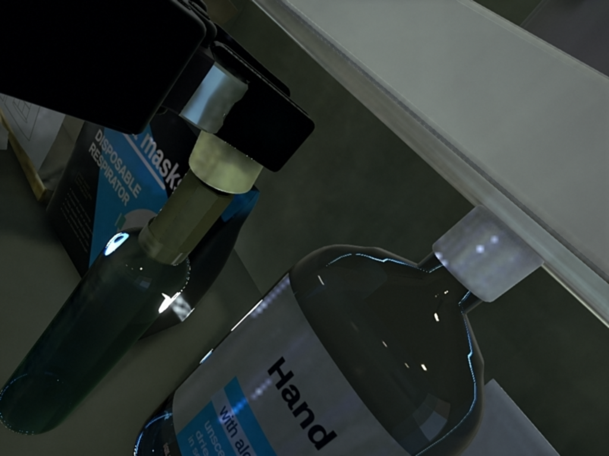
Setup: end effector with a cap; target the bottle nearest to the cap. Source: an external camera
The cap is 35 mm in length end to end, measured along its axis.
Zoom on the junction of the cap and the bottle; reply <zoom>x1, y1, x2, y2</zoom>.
<zoom>150, 120, 270, 240</zoom>
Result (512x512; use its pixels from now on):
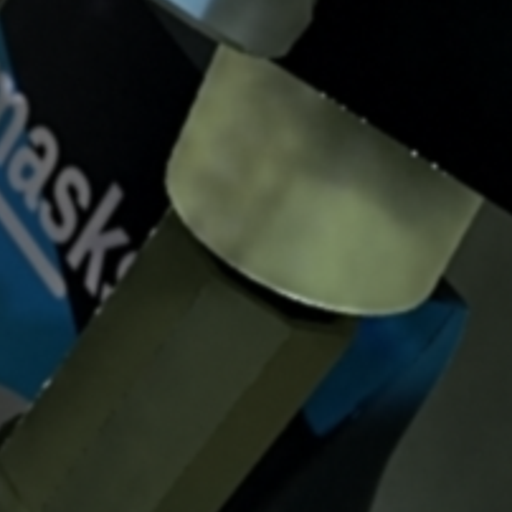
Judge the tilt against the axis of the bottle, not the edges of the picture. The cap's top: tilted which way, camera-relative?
Toward the camera.
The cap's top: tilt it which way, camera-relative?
Away from the camera.
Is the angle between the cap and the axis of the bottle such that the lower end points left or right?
right
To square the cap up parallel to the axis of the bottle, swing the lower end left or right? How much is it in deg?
10° left
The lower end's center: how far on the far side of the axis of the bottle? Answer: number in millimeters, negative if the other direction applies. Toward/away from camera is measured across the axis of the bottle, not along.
-2
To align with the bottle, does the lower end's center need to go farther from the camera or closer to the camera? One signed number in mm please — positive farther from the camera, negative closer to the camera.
+2
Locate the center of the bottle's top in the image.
(270, 259)
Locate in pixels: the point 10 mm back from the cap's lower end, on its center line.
(343, 142)
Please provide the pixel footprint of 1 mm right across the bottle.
11.4
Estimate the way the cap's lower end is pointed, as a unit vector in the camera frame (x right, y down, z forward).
[-0.49, 0.75, 0.45]
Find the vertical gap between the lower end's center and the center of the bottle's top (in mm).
4
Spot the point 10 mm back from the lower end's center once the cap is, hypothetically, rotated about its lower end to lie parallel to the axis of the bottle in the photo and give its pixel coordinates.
(362, 151)
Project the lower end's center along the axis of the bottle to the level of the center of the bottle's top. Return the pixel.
(274, 270)
